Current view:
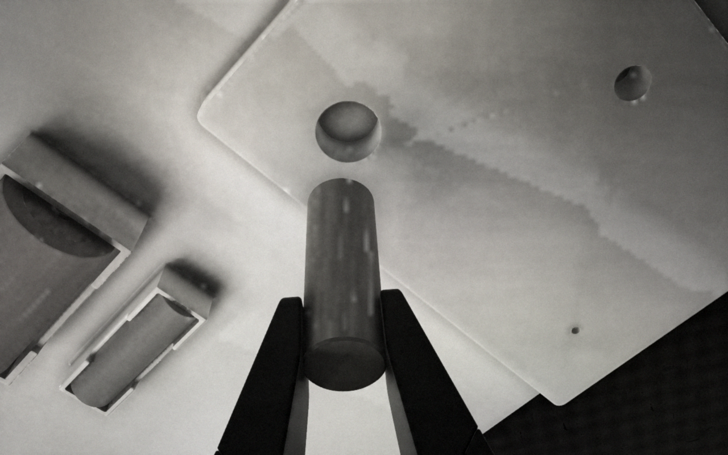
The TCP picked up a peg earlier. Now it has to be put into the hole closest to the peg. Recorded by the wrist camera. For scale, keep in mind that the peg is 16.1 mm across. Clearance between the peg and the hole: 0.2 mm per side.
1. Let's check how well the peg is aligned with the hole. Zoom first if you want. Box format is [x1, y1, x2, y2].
[170, 45, 580, 455]
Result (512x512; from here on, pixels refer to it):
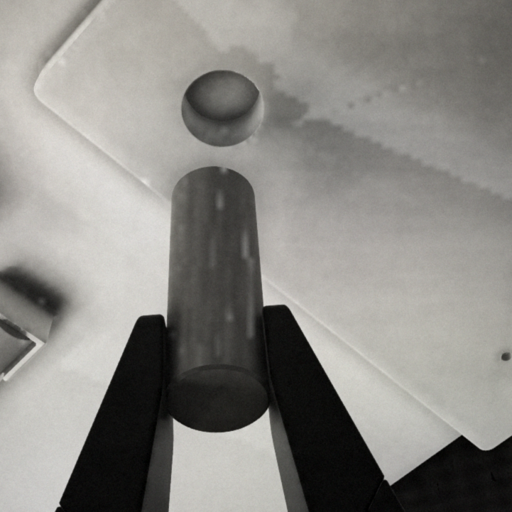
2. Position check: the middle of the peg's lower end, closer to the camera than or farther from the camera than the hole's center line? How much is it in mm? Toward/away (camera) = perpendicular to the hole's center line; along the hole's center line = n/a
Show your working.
Leading end at (213, 198), hole at (222, 109)
Gap along the axis ≈ 19.2 mm
Pushed straight in, it lands at (213, 156)
Its miss has a component of 46.5 px farther from the camera
Scale that way ≈ 4.39 px/mm
Offset = 46.5 / 4.39 = 10.6 mm
Answer: 10.6 mm farther
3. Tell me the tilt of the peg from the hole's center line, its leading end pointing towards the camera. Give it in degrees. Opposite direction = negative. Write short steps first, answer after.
If it were straight, the peg would be seen about 28° from end-on
It's seen about 38° from end-on
Its rear end leans 38 - 28 = 10° farther from the camera, so its leading end points closer to the camera
Answer: +10
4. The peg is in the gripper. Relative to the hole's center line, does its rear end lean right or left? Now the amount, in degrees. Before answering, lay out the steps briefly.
Leading end at (213, 198)
30 mm back along its center line: (215, 309)
If it were straight, that would be at (213, 284)
The difference has a component of 1.7 px right
At about 6.06 px/mm, that's 1.7 / 6.06 = 0.3 mm
Its rear end leans asin(0.3 / 30) = 1° that way, so its leading end points left
Answer: 1° right
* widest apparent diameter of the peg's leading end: 83 px
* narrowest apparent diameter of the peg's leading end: 65 px
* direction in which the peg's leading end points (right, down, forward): [-0.04, -0.65, 0.76]
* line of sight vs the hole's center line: 22°
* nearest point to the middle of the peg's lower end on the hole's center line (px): (223, 148)
